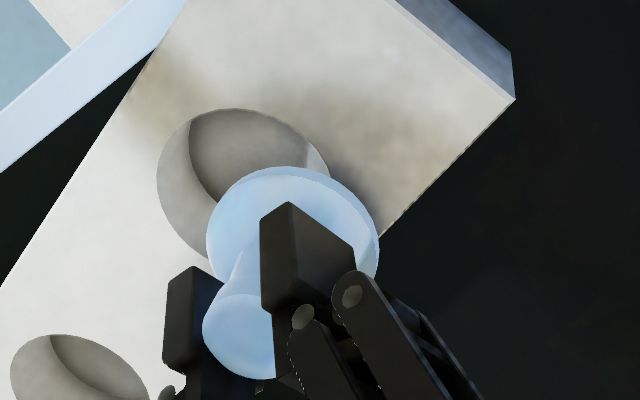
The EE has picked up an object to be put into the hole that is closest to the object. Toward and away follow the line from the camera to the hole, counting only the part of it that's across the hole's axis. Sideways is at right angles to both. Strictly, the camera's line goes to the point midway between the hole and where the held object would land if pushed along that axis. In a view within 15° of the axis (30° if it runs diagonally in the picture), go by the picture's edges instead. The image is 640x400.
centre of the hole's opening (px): (244, 194)
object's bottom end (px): (294, 244)
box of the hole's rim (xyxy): [157, 108, 335, 272]
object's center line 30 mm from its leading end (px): (254, 330)
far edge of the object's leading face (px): (262, 305)
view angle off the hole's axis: 32 deg
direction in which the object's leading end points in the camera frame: [0.20, -0.44, 0.87]
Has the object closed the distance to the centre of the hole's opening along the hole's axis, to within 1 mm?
yes
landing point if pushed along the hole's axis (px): (294, 242)
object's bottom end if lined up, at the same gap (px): (243, 196)
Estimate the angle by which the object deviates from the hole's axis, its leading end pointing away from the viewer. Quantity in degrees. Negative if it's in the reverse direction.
1
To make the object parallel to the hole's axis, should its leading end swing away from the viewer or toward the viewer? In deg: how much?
toward, 1 deg
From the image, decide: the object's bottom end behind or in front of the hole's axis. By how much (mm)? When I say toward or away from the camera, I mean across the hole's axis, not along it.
behind, 5 mm
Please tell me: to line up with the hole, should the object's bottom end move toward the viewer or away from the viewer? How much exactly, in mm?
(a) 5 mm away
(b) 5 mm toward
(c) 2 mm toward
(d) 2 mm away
b
